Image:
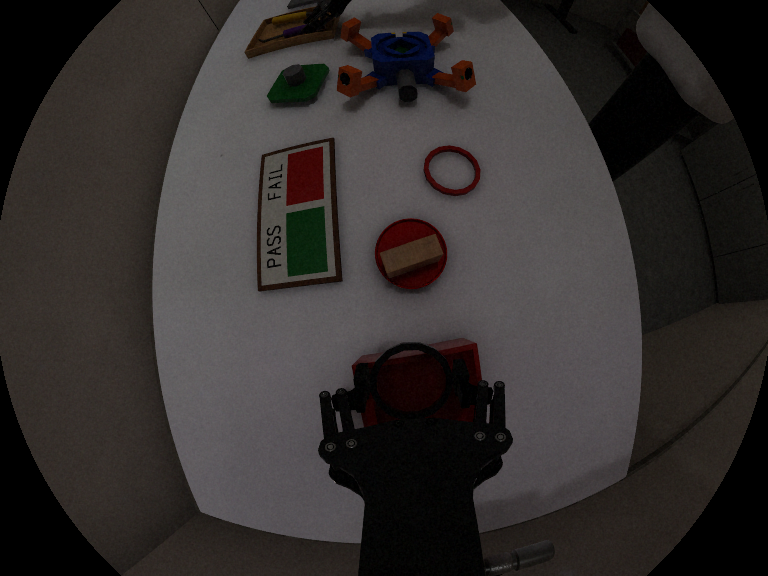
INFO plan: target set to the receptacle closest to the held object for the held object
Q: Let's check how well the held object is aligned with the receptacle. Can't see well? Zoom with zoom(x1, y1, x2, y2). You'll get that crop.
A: zoom(320, 210, 640, 530)
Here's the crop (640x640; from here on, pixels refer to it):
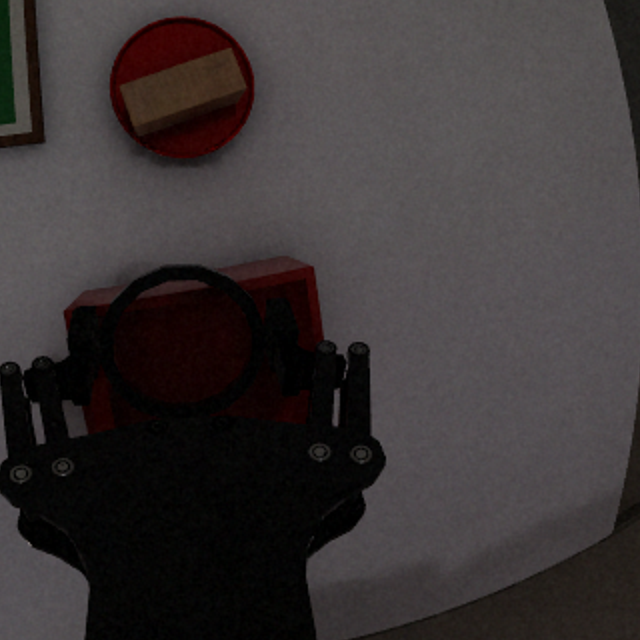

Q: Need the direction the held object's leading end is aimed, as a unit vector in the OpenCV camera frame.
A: [0.07, 0.02, 1.00]

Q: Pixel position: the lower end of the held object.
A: [182, 342]

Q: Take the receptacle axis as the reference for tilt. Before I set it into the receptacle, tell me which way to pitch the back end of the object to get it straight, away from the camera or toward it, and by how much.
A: Toward the camera by 4°

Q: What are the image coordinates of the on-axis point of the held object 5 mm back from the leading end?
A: [182, 347]

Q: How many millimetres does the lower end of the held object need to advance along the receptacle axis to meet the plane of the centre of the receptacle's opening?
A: 5.7 mm

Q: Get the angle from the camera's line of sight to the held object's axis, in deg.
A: 19°

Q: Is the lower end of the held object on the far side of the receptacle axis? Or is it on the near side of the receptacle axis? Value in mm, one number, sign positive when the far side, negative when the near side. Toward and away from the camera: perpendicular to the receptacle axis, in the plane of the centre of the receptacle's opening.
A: -29.0

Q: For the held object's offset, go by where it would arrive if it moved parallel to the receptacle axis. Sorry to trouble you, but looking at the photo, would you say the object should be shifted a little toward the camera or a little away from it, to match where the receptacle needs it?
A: away

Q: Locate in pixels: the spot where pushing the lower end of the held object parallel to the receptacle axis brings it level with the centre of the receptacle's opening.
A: [181, 338]

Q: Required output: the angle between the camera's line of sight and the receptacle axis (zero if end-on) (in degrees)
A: 22°

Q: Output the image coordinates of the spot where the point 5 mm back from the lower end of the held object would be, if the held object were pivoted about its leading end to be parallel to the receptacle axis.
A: [182, 346]

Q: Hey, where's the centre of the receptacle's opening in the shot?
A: [208, 409]

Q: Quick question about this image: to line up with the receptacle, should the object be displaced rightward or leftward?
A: It should be displaced rightward.

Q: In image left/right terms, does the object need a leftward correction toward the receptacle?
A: No
